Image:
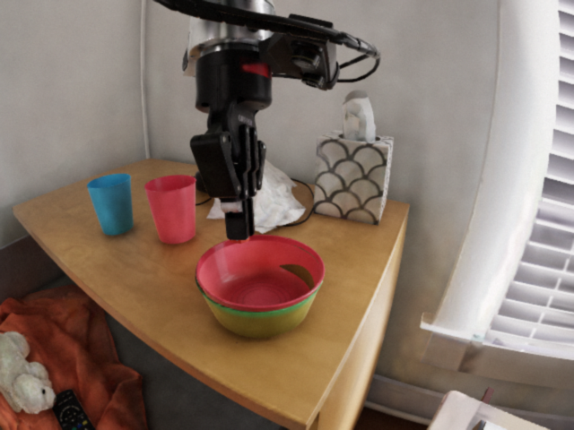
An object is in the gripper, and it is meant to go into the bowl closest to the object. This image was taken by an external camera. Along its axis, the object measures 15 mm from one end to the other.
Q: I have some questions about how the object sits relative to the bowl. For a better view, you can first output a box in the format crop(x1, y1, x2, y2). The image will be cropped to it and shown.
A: crop(110, 150, 390, 430)
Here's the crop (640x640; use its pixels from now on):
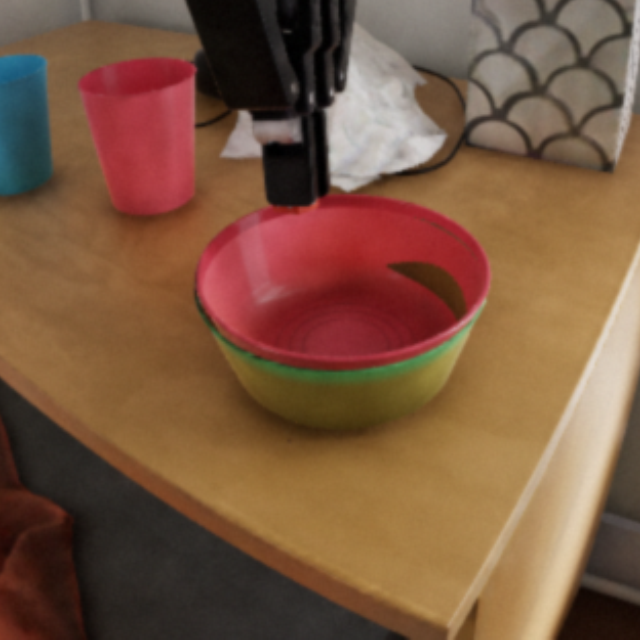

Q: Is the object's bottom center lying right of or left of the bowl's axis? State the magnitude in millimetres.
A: 18.4 mm left

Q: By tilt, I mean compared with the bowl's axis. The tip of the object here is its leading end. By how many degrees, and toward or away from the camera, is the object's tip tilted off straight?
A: 16 degrees, toward the camera.

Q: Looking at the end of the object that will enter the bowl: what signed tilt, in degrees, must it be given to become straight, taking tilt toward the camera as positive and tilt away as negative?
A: -16°

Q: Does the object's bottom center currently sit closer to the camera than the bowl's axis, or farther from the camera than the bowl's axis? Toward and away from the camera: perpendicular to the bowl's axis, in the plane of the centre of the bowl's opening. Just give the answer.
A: farther

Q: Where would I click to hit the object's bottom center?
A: [296, 210]

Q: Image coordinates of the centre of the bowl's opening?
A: [342, 263]

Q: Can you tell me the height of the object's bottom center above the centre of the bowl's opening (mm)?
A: 11.1

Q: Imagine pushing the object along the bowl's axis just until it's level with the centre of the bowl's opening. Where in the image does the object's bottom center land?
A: [297, 231]
